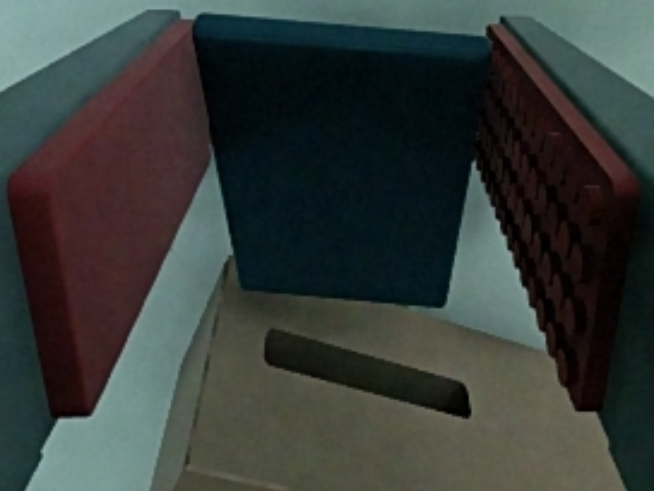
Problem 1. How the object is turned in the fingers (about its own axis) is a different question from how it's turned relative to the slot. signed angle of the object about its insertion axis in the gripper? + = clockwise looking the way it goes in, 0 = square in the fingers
+6°
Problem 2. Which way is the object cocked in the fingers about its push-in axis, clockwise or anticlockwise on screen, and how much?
clockwise, 6°
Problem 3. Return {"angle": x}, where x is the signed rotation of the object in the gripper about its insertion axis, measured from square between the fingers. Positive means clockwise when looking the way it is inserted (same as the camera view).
{"angle": 6}
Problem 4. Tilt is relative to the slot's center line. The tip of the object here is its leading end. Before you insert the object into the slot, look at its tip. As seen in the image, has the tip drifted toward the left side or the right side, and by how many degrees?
The right side, 14 degrees
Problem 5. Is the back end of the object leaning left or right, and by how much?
Left, 14°
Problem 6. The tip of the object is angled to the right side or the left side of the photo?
It is angled to the right side.
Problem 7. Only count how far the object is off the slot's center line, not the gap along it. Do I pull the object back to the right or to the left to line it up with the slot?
right
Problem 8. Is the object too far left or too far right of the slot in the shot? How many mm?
Left, 13.0 mm
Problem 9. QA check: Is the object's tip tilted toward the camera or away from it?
The tip is tilted 23° away from the camera.
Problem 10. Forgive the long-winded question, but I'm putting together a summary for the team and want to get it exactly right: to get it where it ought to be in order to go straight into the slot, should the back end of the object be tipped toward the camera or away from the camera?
Away
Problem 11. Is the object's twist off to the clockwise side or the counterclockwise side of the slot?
clockwise
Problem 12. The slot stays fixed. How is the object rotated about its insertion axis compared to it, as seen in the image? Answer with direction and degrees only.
clockwise 4 degrees
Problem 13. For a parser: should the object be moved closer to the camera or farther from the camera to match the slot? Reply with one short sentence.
It should be moved closer to the camera.
